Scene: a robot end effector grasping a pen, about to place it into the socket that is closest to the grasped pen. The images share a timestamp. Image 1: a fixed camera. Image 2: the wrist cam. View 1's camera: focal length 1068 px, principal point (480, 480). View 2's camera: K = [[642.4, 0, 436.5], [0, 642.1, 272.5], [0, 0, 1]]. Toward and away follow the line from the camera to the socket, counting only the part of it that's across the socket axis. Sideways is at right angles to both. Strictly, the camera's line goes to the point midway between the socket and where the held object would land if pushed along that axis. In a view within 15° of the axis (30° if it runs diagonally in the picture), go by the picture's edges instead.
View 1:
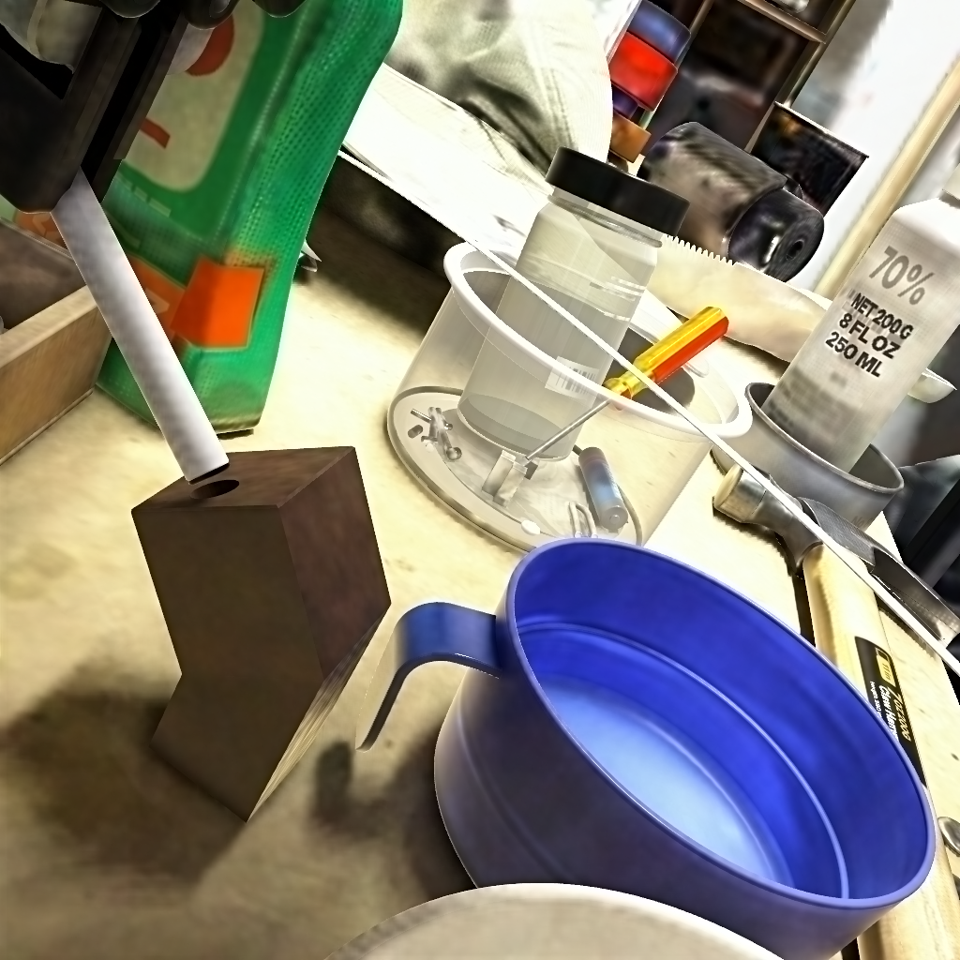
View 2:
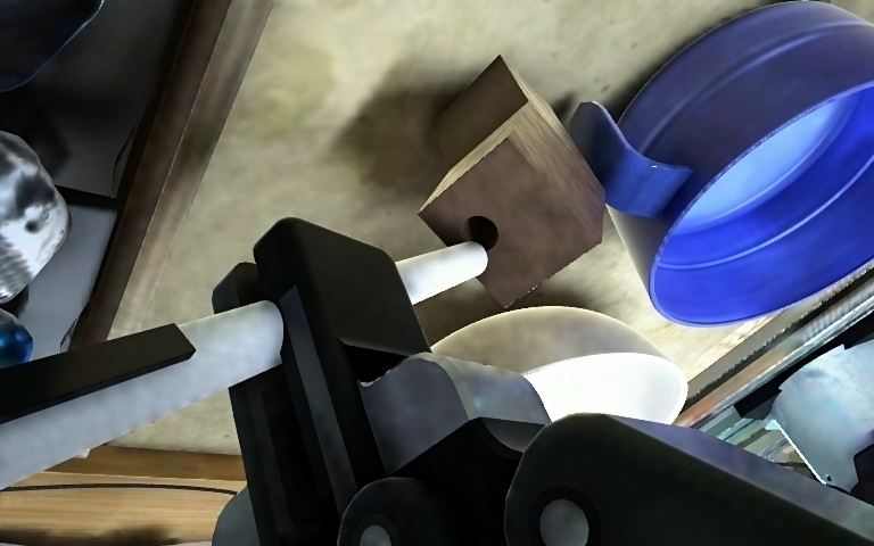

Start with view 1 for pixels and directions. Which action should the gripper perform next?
Swing the pen's tail end 11° to the right and 16° toward the viewer, pivoting on its leading end. Shift the pen 4.6 mm away from the viewer. Then push it straight in.
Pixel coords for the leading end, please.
(211, 477)
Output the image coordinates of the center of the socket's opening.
(214, 489)
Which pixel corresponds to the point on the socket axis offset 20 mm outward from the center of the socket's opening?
(185, 384)
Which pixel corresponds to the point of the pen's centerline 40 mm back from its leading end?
(106, 270)
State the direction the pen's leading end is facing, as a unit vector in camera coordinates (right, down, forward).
[0.43, 0.90, 0.12]
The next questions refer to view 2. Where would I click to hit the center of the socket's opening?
(479, 234)
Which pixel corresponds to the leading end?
(472, 258)
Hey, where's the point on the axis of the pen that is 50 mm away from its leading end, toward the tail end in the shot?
(369, 296)
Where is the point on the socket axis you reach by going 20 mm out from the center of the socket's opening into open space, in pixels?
(460, 272)
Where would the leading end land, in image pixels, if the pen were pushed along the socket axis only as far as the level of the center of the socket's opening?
(475, 251)
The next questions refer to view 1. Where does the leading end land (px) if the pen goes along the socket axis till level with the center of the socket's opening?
(216, 496)
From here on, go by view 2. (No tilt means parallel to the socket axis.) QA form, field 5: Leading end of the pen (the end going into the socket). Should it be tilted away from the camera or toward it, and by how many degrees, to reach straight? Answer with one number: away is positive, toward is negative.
-13°
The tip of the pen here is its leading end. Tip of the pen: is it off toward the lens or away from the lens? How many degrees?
Away from the lens, 13°
